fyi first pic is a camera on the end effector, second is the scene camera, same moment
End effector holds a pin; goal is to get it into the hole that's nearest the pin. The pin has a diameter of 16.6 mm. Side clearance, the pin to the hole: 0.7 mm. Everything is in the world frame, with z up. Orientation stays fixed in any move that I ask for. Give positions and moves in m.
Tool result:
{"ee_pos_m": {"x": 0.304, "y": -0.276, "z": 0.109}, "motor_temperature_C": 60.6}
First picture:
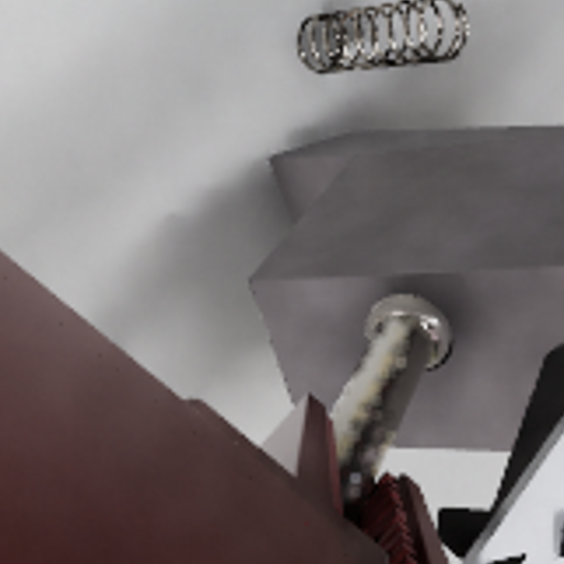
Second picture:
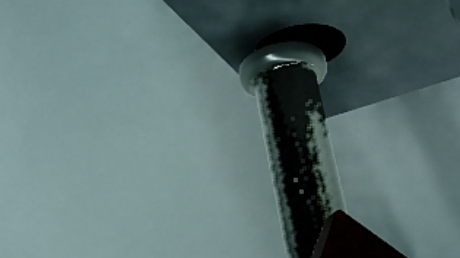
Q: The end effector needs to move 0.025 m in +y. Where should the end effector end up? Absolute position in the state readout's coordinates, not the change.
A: {"x": 0.304, "y": -0.251, "z": 0.109}
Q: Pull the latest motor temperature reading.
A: 60.6 C
